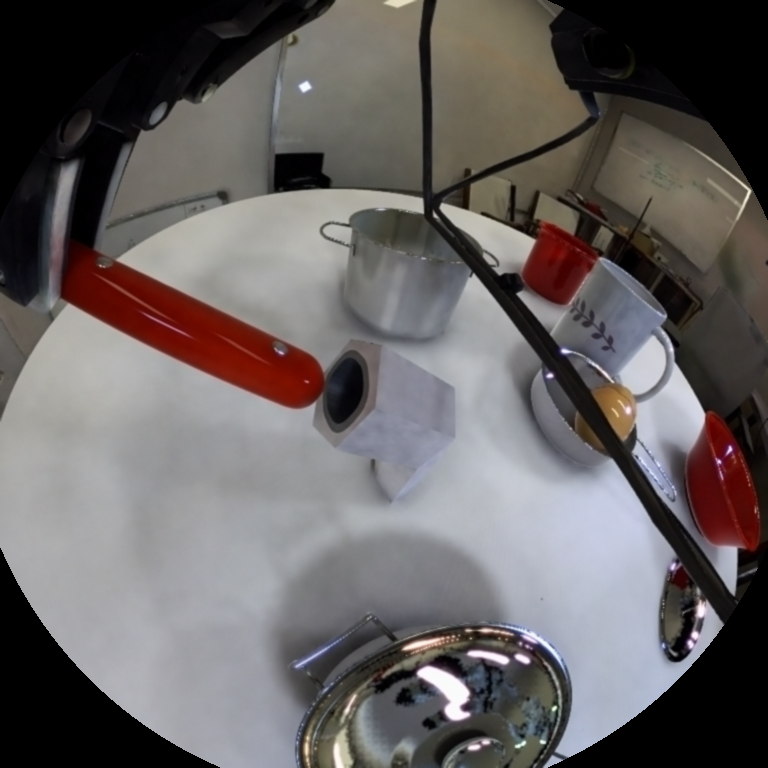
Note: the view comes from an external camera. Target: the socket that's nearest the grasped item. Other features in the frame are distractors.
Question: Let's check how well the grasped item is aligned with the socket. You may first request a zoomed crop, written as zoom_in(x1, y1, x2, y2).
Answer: zoom_in(130, 240, 440, 550)
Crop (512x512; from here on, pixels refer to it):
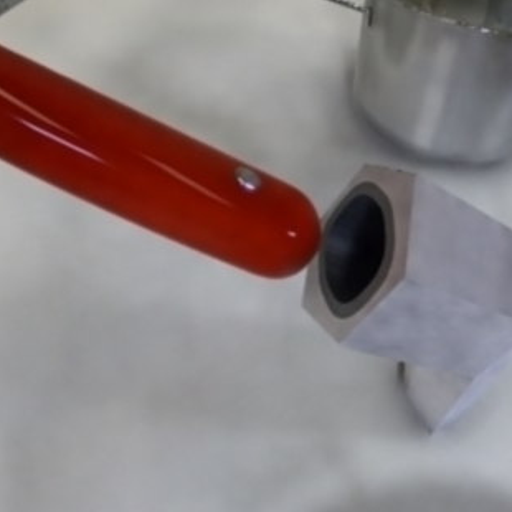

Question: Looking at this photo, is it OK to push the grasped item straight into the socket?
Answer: Not yet. Move the grasped item 2 mm toward the top of the picture and 3 mm toward the viewer. Then slide it straight in.
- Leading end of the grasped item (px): (314, 245)
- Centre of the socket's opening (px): (352, 246)
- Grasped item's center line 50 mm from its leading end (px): (37, 124)
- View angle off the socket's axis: 59.7°
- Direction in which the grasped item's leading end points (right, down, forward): [0.72, 0.35, 0.60]
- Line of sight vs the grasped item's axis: 64.6°
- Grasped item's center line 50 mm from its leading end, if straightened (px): (35, 127)
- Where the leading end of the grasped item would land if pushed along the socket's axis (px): (339, 255)
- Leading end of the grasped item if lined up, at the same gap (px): (327, 236)
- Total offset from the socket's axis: 4 mm
